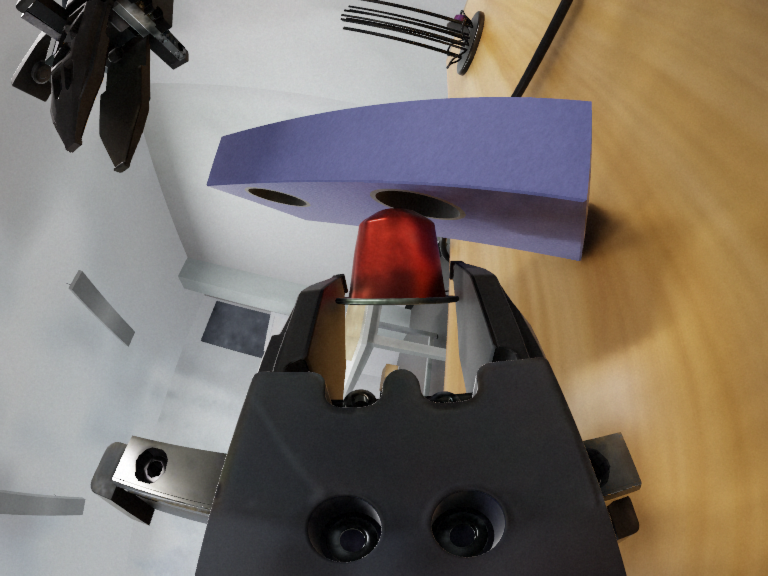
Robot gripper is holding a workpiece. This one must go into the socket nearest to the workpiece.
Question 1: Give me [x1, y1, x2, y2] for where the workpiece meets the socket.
[270, 90, 520, 340]
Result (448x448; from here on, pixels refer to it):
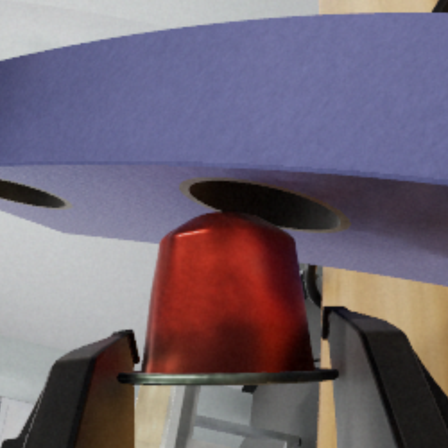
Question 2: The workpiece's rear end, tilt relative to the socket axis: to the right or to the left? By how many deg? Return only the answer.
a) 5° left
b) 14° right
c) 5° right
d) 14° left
b
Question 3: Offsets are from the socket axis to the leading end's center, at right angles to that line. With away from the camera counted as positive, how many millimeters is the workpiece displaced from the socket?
-4.0 mm
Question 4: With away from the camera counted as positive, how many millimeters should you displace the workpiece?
4.0 mm
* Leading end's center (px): (225, 219)
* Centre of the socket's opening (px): (264, 207)
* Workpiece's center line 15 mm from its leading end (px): (226, 306)
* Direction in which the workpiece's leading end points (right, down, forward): [-0.02, -1.00, 0.00]
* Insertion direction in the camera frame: [0.22, -0.97, -0.02]
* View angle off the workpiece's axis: 77°
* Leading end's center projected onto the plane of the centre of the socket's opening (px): (231, 193)
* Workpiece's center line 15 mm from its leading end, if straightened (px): (205, 304)
